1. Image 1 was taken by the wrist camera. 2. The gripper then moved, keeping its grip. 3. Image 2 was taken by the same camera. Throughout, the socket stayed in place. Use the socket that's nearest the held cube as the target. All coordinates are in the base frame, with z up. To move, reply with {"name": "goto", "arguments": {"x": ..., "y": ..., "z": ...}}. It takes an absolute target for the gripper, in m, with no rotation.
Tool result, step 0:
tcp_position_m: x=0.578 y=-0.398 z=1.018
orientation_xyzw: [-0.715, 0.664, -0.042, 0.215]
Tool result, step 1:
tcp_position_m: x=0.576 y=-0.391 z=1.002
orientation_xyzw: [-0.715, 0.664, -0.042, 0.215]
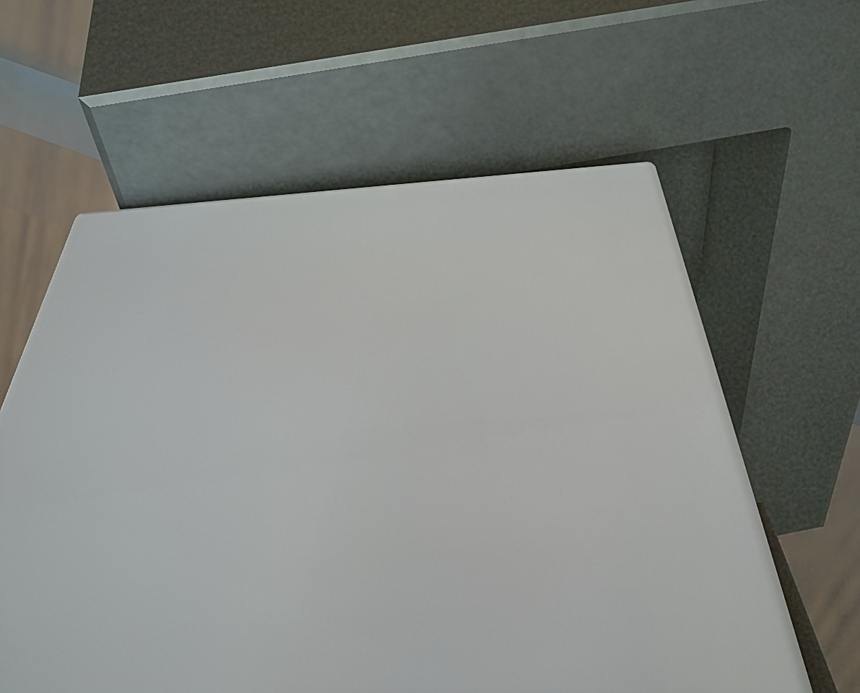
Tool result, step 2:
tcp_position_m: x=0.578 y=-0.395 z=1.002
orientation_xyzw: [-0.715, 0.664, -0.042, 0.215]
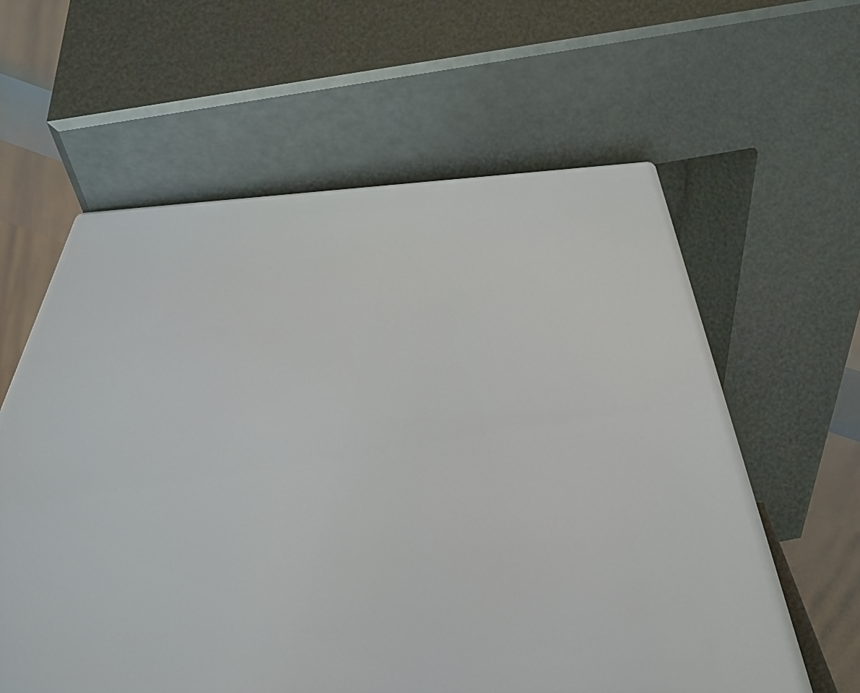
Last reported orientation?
[-0.715, 0.664, -0.042, 0.215]

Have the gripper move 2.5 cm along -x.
{"name": "goto", "arguments": {"x": 0.553, "y": -0.395, "z": 1.002}}

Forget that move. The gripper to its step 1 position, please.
{"name": "goto", "arguments": {"x": 0.576, "y": -0.391, "z": 1.002}}
